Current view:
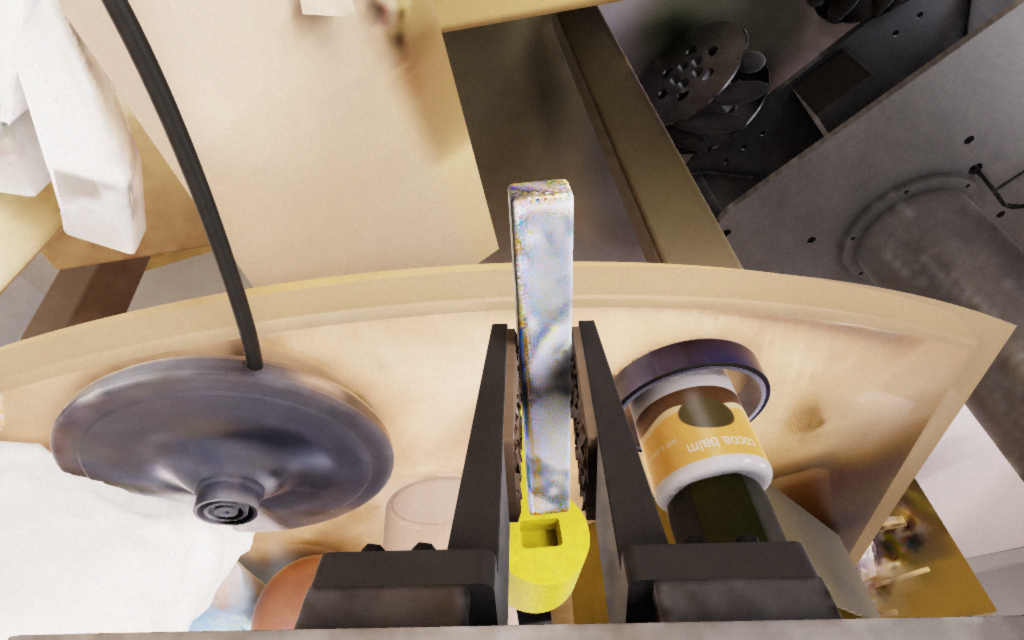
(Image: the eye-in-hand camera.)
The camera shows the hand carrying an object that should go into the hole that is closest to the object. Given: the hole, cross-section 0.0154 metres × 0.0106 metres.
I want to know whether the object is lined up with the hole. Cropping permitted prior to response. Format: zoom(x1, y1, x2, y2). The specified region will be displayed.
zoom(450, 390, 650, 590)
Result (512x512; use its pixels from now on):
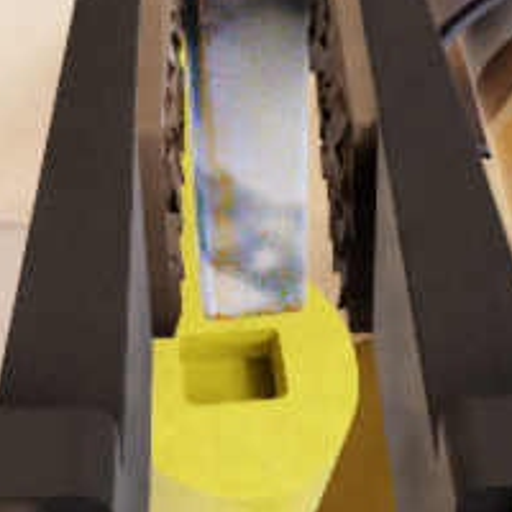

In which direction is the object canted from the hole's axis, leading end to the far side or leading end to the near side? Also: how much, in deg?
near side, 6 degrees

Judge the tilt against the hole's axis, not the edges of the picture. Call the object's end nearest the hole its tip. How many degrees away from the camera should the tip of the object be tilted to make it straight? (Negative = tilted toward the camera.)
6°

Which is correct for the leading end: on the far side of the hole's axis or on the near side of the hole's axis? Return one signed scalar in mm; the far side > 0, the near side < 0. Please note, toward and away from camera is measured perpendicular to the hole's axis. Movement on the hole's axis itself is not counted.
-1.6

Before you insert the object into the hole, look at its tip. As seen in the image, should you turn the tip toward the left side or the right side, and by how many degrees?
The left side, 8 degrees

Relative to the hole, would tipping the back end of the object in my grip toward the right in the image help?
Yes

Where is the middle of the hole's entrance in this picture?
(232,366)

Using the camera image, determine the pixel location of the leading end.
(250,291)

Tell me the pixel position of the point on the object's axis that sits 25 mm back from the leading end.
(248,174)

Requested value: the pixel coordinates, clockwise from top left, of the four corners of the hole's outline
(176,335), (278,327), (290,397), (185,406)

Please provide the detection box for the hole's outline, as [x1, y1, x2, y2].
[176, 327, 290, 406]

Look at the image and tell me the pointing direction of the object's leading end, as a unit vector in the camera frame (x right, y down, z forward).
[0.05, 0.77, 0.63]

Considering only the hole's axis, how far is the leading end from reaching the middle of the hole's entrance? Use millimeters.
27.8 mm

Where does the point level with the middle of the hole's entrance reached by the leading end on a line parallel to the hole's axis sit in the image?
(230,376)

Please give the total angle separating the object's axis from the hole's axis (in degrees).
10 degrees
